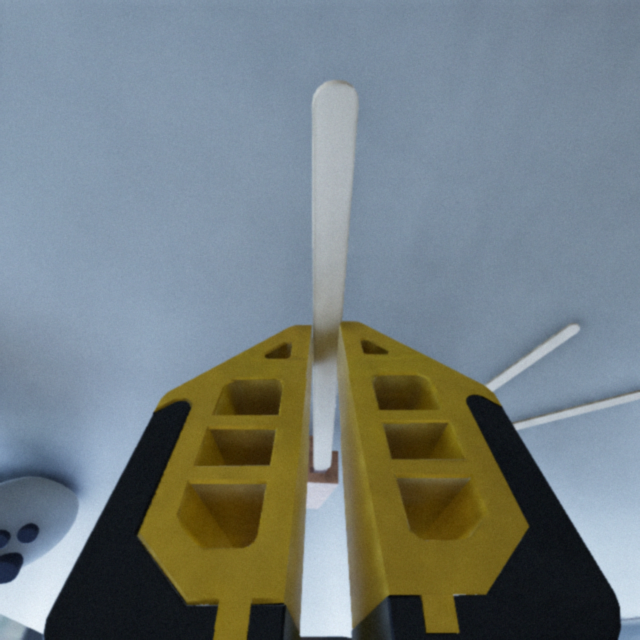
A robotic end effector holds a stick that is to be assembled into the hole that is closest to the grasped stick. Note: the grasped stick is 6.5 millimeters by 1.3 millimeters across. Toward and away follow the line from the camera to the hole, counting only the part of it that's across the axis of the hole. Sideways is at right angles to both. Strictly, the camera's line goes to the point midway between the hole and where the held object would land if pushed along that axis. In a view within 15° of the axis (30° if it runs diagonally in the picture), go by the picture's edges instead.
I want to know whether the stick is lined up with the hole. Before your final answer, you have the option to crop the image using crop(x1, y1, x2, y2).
crop(260, 410, 360, 510)
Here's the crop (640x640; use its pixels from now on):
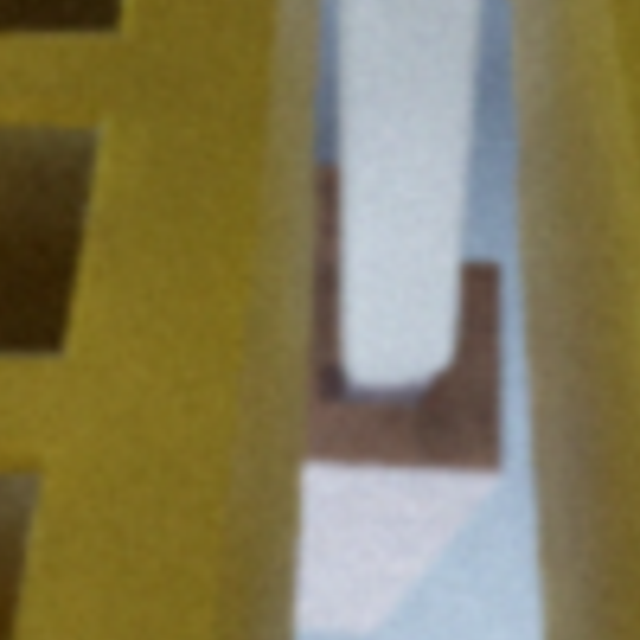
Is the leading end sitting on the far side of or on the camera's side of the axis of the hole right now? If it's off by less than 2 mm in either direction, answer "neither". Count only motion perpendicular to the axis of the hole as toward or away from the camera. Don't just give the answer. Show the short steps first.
Leading end at [397, 373], hole at [382, 385]
Gap along the axis ≈ 4.2 mm
Pushed straight in, it lands at [387, 391]
Its miss has a component of 2.3 px towards the camera
Scale that way ≈ 16.54 px/mm
Offset = 2.3 / 16.54 = 0.1 mm
Answer: neither
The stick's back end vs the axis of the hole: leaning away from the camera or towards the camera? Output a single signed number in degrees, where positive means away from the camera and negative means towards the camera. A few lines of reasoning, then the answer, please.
Leading end at [397, 373]
30 mm back along its center line: [405, 158]
If it were straight, that would be at [488, 225]
The difference has a component of 13.7 px away from the camera
At about 19.0 px/mm, that's 13.7 / 19.0 = 0.7 mm
Its back end leans asin(0.7 / 30) = 1° that way, so its leading end points towards the camera
Answer: 1
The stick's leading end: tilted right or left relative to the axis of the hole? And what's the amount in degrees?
right, 10°
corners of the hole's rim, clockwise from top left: [322, 363], [443, 369], [443, 407], [321, 401]
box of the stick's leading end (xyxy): [349, 356, 446, 391]
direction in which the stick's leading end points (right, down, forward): [-0.01, 0.63, 0.78]
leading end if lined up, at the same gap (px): [393, 368]
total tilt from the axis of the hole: 10°
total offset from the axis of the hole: 0.4 mm
